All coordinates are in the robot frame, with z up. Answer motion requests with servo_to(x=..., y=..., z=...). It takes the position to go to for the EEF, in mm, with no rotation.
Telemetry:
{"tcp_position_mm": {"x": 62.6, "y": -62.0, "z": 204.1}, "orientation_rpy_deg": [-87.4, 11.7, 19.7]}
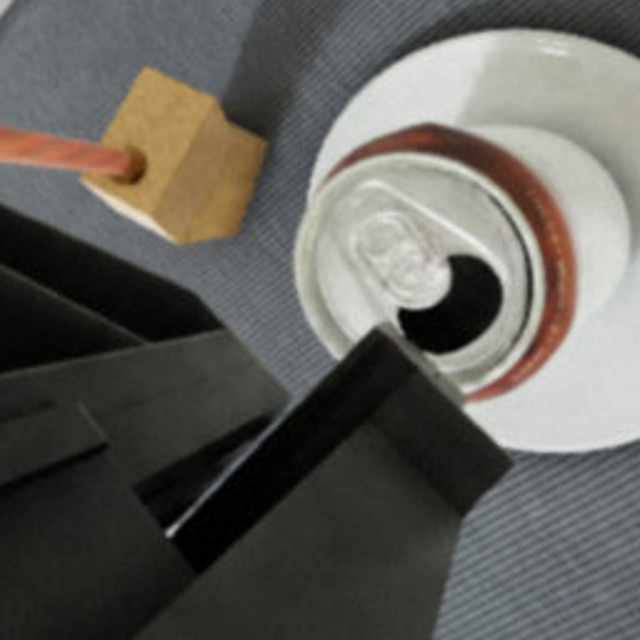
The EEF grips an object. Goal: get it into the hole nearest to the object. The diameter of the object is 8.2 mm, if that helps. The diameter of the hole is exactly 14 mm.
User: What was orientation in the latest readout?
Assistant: [-87.4, 11.7, 19.7]

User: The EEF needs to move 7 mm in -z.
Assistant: servo_to(x=62.6, y=-62.0, z=197.1)
